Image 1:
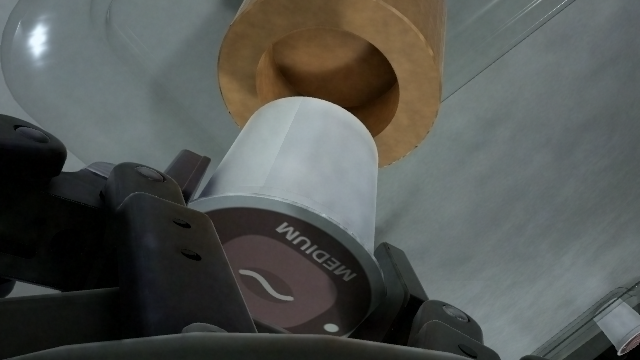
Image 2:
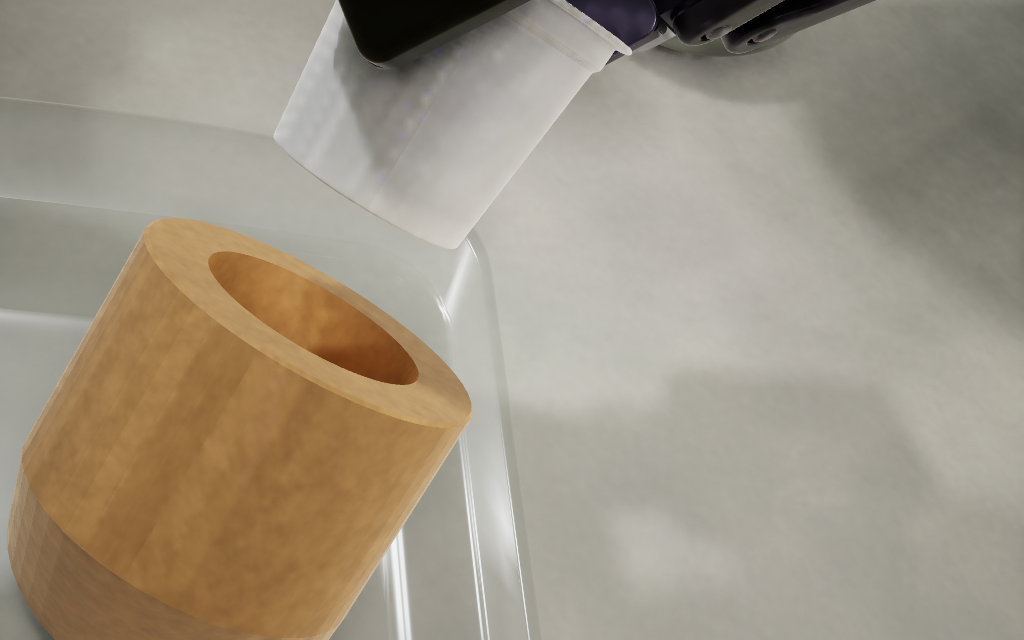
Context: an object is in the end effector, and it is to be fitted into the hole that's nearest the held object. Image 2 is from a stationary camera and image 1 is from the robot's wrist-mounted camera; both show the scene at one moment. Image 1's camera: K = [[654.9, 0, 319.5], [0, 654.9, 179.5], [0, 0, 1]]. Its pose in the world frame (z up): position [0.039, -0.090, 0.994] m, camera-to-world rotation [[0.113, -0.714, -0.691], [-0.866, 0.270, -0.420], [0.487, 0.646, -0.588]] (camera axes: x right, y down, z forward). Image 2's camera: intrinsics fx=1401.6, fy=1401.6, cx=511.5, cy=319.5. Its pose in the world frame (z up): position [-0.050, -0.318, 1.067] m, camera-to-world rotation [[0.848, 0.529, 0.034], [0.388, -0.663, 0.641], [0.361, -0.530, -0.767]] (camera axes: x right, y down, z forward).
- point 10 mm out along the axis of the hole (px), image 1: [320, 112]
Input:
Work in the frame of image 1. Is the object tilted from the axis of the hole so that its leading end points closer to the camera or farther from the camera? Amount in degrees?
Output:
0 degrees
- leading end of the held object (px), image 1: [309, 153]
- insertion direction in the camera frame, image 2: [-0.53, 0.83, 0.19]
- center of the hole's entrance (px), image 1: [326, 91]
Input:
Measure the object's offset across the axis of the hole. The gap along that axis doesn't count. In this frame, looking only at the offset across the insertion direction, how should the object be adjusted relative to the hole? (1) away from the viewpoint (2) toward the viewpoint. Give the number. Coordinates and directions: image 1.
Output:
2
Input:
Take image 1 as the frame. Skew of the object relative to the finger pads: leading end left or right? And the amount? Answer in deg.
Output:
0 degrees
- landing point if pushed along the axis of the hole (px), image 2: [298, 305]
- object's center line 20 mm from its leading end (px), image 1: [292, 206]
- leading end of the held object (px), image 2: [366, 191]
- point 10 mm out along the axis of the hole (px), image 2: [345, 268]
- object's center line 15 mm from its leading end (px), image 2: [412, 116]
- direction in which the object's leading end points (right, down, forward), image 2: [-0.53, 0.83, 0.16]
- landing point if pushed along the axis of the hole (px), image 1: [324, 101]
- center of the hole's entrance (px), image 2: [315, 316]
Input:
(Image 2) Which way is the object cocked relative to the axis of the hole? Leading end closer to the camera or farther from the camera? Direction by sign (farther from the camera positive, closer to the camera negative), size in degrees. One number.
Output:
-1
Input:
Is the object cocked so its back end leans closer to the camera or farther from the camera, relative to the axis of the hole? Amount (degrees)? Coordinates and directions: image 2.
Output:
1 degree farther
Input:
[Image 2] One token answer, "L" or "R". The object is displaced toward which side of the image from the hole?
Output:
L
